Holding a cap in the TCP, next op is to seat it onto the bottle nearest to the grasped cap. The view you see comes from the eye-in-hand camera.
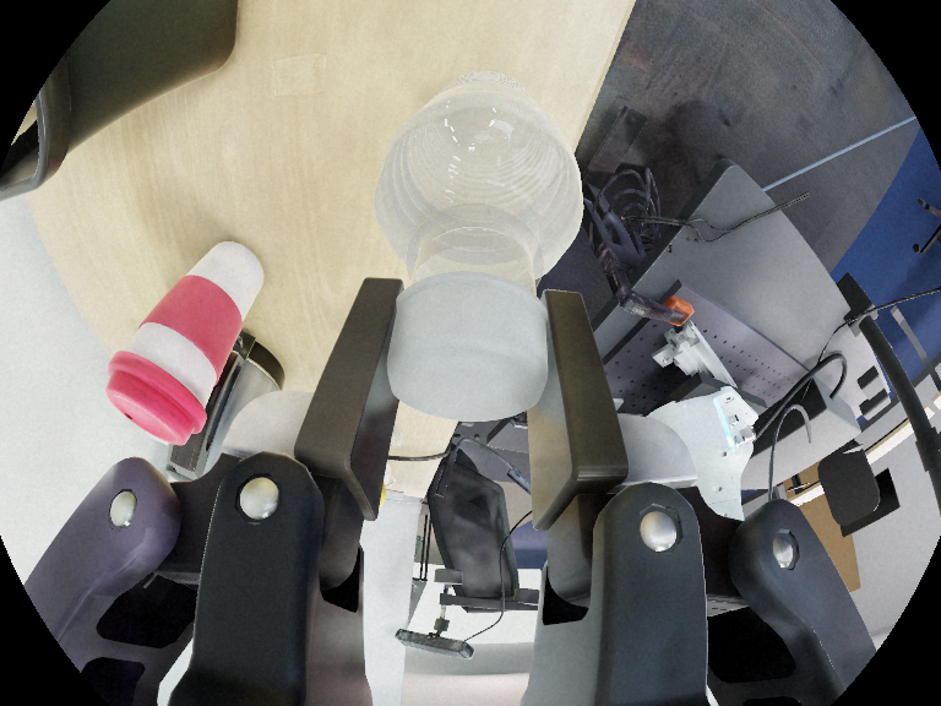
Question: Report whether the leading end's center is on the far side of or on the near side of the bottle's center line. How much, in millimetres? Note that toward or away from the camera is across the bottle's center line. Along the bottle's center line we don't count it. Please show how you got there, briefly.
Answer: Leading end at (469, 330), bottle at (474, 277)
Gap along the axis ≈ 15.6 mm
Pushed straight on, it lands at (472, 277)
Its miss has a component of 0.2 px to the far side
Scale that way ≈ 3.71 px/mm
Offset = 0.2 / 3.71 = 0.1 mm
So: far side, 0.1 mm

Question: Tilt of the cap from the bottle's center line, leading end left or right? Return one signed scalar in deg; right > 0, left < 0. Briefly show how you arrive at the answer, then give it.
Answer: Leading end at (469, 330)
10 mm back along its center line: (466, 378)
If it were straight, that would be at (466, 375)
The difference has a component of 0.0 px right
At about 6.13 px/mm, that's 0.0 / 6.13 = 0.0 mm
Its tail end leans asin(0.0 / 10) = 0° that way
So: 0

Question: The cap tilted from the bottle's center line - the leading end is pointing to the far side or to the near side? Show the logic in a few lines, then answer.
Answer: If it were straight, the cap would be seen about 46° from end-on
It's seen about 52° from end-on
Its tail end leans 52 - 46 = 6° to the far side, so its leading end points to the near side
So: near side
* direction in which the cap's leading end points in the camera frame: [0.05, -0.82, 0.56]
